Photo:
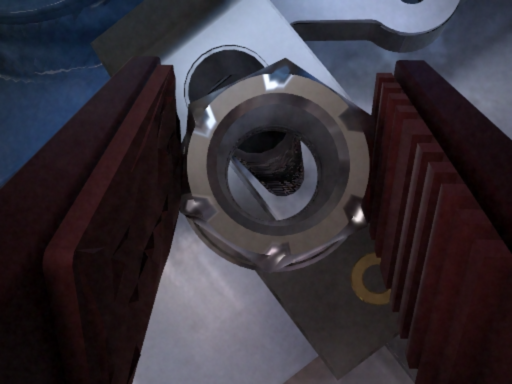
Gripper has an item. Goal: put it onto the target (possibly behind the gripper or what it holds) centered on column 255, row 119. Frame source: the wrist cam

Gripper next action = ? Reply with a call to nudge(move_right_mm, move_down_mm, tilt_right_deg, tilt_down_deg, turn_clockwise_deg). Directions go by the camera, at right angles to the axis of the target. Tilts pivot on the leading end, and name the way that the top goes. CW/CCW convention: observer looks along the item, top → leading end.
nudge(-3.5, -10.9, -6, -4, 0)
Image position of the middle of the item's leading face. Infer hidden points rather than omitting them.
(272, 175)
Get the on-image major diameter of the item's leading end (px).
189 px
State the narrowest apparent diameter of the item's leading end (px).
187 px
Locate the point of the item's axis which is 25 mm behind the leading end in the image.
(278, 164)
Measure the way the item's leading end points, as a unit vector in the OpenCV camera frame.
[0.00, 0.03, 1.00]
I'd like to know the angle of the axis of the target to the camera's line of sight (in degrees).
14 degrees
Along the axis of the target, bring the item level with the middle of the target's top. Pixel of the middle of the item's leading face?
(274, 178)
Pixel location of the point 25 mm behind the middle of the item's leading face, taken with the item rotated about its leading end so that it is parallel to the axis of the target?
(256, 151)
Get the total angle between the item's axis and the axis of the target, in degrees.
7 degrees
